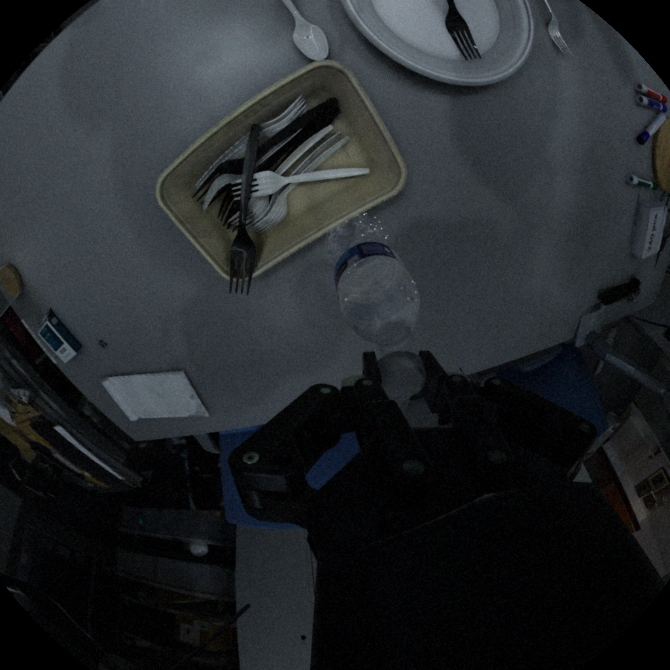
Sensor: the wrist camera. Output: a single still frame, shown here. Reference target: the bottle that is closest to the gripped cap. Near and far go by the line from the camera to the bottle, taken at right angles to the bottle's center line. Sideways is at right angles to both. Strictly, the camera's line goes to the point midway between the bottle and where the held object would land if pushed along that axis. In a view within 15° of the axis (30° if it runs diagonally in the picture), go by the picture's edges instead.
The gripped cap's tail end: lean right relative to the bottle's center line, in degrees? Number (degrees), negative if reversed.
-7

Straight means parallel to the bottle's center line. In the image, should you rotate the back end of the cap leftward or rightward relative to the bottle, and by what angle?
Rightward, 7°

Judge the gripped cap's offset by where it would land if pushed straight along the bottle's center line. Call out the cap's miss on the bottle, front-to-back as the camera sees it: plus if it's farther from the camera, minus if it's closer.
-3 mm

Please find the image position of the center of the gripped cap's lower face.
(398, 367)

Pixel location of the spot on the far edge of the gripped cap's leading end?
(403, 382)

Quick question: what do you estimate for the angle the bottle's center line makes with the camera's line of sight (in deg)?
45

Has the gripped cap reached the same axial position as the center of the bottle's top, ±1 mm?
no

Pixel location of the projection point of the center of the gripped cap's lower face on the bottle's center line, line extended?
(405, 368)

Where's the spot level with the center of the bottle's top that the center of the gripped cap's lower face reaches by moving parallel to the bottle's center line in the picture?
(390, 344)

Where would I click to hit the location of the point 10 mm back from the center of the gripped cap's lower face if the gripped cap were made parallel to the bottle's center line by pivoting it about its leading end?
(402, 380)
